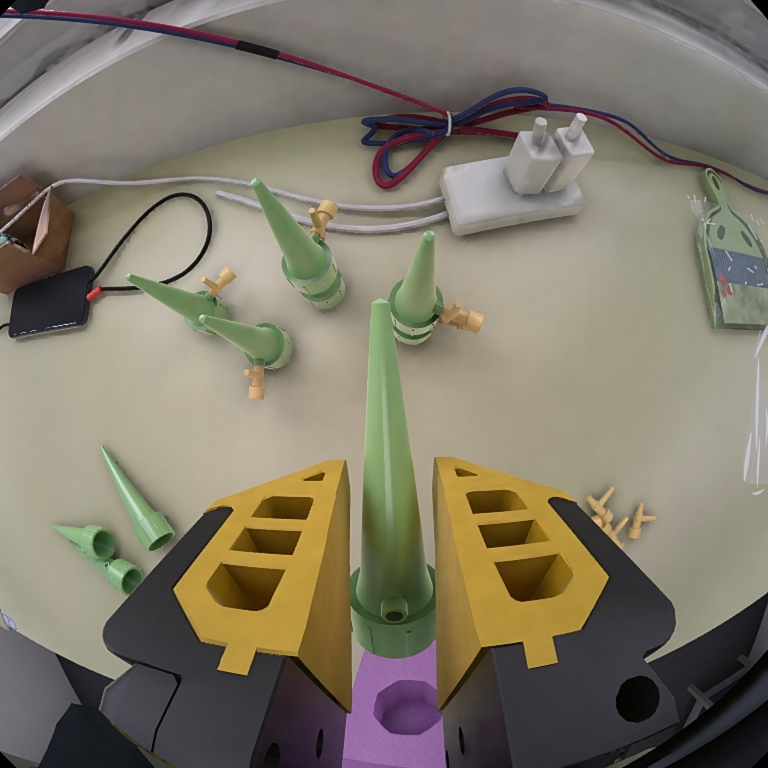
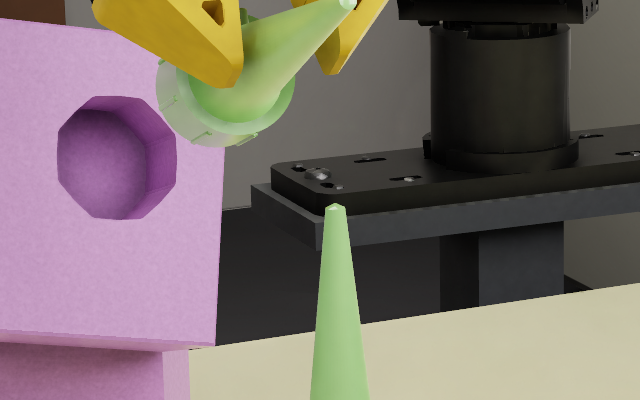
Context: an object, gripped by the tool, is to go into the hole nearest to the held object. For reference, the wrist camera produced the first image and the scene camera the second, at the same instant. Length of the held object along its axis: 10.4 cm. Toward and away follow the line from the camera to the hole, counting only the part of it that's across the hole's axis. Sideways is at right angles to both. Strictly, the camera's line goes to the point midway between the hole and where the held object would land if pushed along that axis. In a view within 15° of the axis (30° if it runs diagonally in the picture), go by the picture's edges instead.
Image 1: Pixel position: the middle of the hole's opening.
(408, 706)
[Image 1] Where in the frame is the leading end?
(396, 623)
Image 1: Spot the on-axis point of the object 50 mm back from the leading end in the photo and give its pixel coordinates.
(391, 513)
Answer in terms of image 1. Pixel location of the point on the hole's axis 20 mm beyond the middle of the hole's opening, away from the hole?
(406, 691)
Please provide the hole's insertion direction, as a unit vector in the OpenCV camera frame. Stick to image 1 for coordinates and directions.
[0.10, 0.96, 0.25]
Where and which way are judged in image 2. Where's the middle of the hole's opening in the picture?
(117, 157)
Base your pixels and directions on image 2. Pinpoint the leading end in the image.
(213, 88)
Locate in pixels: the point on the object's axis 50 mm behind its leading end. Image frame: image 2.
(272, 49)
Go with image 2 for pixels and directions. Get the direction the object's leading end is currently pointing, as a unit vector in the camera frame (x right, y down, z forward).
[-0.31, 0.13, 0.94]
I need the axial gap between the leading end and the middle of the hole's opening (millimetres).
88.6 mm
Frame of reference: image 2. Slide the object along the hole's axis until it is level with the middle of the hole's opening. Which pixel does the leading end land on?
(112, 131)
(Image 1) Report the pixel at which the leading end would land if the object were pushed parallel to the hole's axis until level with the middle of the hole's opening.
(410, 718)
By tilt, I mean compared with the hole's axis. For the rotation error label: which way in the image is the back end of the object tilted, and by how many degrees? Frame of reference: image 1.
Right, 3°
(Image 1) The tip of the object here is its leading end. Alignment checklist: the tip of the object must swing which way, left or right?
right
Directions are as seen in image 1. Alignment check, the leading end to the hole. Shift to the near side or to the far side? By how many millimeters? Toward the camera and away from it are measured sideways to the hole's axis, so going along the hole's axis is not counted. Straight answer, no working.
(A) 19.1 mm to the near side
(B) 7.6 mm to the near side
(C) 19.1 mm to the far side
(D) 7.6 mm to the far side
D
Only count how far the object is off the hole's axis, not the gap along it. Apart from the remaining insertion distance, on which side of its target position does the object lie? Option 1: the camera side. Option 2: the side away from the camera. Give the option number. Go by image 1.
1
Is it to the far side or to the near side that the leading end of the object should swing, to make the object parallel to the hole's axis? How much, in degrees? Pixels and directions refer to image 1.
Near side, 3 deg
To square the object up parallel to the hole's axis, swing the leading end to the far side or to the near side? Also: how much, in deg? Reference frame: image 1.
Near side, 3 deg
